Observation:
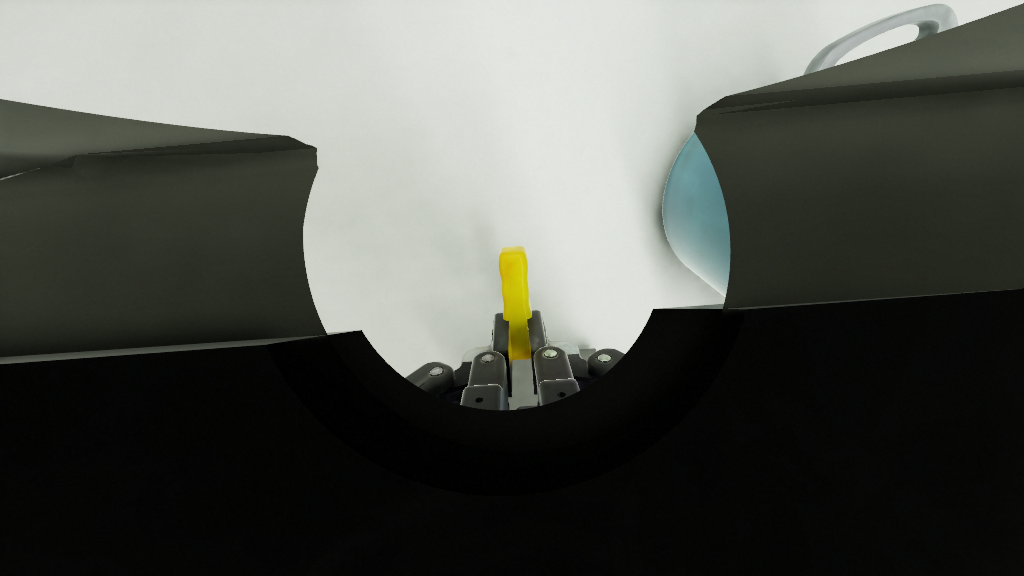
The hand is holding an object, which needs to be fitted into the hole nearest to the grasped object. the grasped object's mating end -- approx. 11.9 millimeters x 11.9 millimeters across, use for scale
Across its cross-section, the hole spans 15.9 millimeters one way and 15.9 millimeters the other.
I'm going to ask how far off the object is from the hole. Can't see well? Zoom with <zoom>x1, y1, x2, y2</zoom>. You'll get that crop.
<zoom>420, 250, 620, 450</zoom>
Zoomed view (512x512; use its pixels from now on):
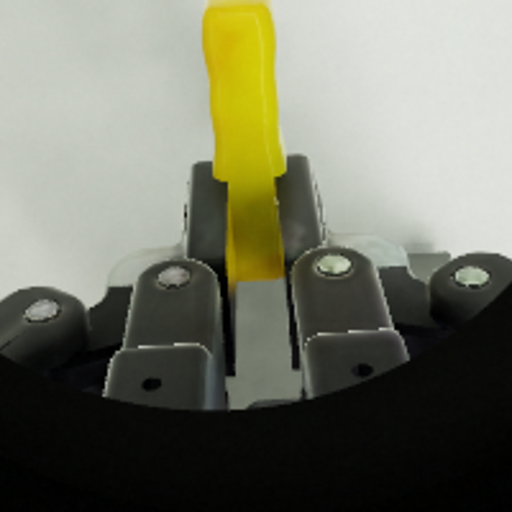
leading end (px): [258, 269]
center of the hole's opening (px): [284, 426]
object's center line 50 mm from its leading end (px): [238, 16]
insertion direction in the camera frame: [0.08, 0.91, 0.41]
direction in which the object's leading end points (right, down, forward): [0.08, 0.91, 0.40]
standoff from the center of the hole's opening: 34.5 mm
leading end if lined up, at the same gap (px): [272, 278]
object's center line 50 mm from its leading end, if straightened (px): [236, 17]
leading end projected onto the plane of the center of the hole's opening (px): [270, 414]

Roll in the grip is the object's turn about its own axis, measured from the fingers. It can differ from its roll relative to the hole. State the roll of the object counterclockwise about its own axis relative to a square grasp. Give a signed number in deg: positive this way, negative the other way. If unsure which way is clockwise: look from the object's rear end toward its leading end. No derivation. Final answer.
-3

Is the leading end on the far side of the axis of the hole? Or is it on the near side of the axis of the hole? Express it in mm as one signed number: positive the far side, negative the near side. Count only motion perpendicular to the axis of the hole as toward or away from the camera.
3.5

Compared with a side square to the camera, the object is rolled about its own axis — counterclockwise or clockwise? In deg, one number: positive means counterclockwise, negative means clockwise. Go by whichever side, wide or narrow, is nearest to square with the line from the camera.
-4
